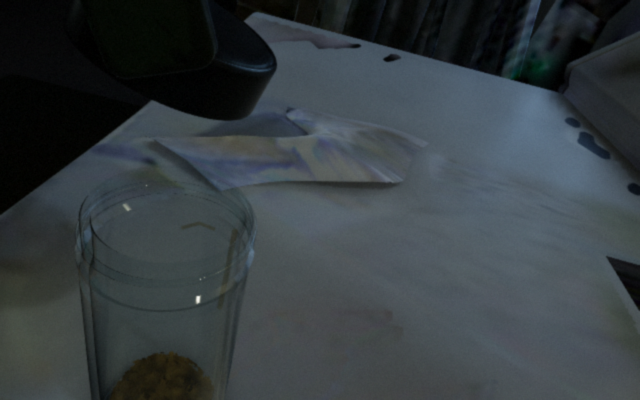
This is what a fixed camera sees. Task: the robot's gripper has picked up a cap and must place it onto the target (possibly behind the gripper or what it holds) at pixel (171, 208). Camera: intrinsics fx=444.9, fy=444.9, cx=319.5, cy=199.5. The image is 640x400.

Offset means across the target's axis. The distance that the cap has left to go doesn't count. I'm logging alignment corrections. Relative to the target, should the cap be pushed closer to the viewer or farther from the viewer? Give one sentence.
It should be pushed closer to the viewer.
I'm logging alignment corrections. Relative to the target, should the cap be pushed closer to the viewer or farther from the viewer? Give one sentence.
It should be pushed closer to the viewer.
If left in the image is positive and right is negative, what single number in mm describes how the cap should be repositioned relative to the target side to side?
-1.6 mm
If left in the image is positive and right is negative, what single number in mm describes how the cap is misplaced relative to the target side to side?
+1.6 mm
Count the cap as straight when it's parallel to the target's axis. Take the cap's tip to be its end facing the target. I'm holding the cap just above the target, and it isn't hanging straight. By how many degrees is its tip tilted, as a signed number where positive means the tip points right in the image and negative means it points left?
-20°
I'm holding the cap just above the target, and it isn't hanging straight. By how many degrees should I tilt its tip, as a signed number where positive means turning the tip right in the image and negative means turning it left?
20°
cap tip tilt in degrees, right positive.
-20
